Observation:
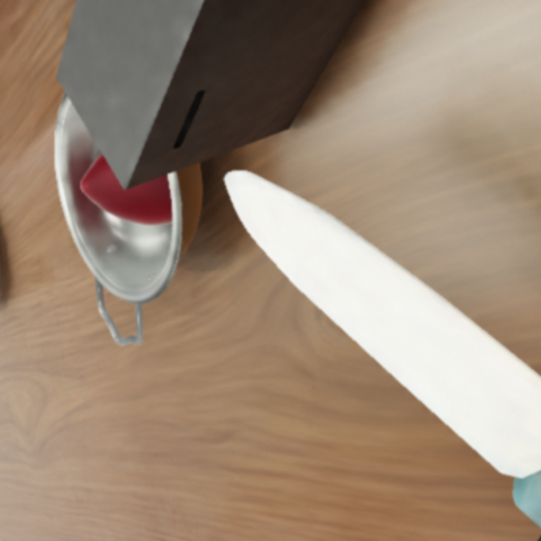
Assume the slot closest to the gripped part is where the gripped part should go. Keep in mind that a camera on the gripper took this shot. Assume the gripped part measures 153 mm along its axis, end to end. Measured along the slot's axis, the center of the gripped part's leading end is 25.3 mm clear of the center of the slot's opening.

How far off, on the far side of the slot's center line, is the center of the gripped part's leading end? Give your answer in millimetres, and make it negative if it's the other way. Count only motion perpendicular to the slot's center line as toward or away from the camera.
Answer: -15.8
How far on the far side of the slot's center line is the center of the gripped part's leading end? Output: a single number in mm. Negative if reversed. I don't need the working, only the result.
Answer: -15.8
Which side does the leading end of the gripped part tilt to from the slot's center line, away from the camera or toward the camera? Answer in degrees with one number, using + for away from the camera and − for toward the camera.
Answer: -10
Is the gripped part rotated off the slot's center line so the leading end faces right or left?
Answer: Left
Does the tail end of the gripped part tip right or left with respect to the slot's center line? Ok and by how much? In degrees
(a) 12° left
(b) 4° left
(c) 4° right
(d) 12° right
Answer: d
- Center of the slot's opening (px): [188, 120]
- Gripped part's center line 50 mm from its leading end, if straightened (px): [377, 382]
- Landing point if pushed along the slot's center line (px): [169, 96]
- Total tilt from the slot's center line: 15°
